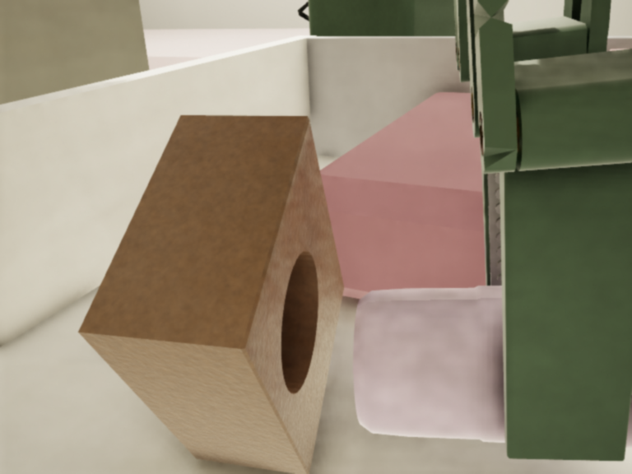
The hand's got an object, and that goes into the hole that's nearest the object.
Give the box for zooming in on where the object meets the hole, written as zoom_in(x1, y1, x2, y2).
zoom_in(220, 154, 540, 474)
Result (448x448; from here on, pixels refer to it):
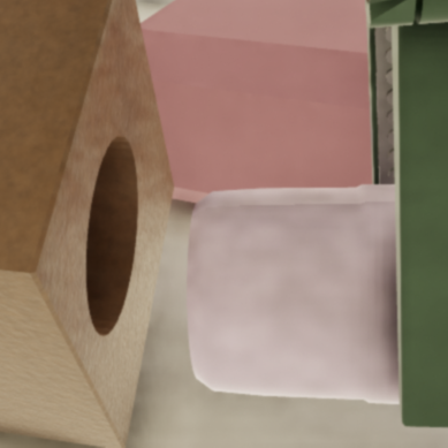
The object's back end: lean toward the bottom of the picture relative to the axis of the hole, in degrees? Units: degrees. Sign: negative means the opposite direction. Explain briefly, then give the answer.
Leading end at (198, 288)
30 mm back along its center line: (364, 291)
If it were straight, that would be at (364, 305)
The difference has a component of 14.5 px toward the top of the picture
At about 5.69 px/mm, that's 14.5 / 5.69 = 2.5 mm
Its back end leans asin(2.5 / 30) = 5° that way, so its leading end points toward the bottom of the picture
Answer: -5
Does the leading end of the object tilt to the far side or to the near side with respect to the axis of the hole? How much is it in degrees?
1° to the near side
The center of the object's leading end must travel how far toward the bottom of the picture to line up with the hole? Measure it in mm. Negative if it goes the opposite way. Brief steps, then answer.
Leading end at (198, 288), hole at (114, 234)
Gap along the axis ≈ 17.8 mm
Pushed straight in, it lands at (106, 279)
Its miss has a component of 45.5 px toward the bottom of the picture
Scale that way ≈ 5.22 px/mm
Offset = 45.5 / 5.22 = 8.7 mm
Answer: -8.7
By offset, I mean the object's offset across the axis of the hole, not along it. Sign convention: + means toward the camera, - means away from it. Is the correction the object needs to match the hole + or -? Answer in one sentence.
The correction is -.
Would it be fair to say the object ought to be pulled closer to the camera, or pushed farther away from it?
pushed
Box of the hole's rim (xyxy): [86, 135, 137, 336]
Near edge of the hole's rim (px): (87, 228)
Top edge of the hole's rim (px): (124, 136)
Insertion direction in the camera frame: [-0.97, -0.05, 0.23]
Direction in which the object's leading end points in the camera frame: [-0.98, 0.03, 0.20]
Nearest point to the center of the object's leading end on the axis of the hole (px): (204, 242)
